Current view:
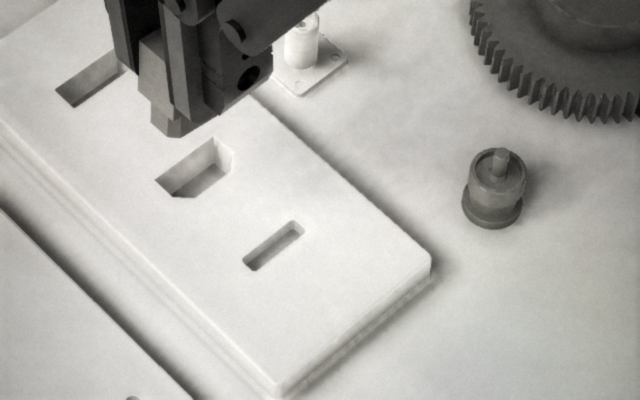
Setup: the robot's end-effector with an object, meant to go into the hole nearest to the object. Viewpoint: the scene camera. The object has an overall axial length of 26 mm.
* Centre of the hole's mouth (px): [198, 170]
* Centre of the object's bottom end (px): [189, 115]
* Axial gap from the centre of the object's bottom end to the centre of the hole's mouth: 23.5 mm
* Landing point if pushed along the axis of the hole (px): [191, 173]

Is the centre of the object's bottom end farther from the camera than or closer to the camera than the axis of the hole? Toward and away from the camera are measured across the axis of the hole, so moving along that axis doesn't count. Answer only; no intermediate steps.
Closer

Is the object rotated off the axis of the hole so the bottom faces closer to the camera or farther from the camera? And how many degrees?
7° closer

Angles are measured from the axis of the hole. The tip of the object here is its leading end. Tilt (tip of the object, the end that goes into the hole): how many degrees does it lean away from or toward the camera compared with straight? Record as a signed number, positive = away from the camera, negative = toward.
-7°
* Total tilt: 8°
